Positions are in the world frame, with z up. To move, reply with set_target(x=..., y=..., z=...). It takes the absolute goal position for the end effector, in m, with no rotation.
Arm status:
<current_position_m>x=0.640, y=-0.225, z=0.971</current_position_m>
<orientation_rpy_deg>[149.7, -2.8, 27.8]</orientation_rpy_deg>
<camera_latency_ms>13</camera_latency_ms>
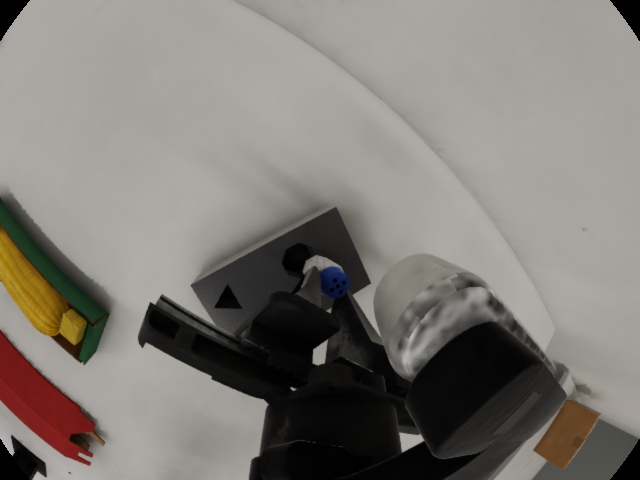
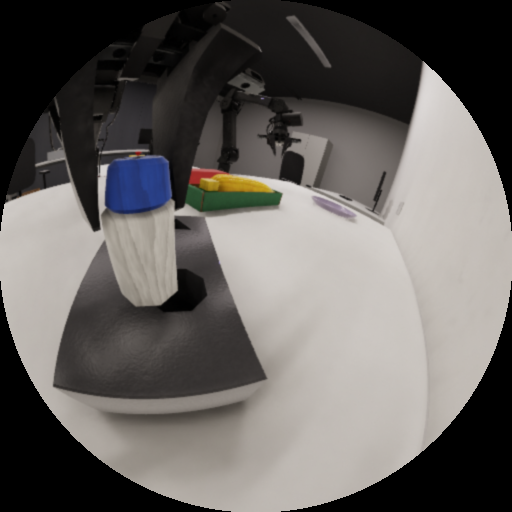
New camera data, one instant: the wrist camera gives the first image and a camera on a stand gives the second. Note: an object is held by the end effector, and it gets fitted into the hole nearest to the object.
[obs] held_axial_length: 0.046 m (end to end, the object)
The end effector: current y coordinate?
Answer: -0.225
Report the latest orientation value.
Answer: [149.7, -2.8, 27.8]
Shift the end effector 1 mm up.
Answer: set_target(x=0.640, y=-0.225, z=0.972)
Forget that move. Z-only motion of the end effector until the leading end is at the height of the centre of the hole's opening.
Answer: set_target(x=0.640, y=-0.225, z=0.962)
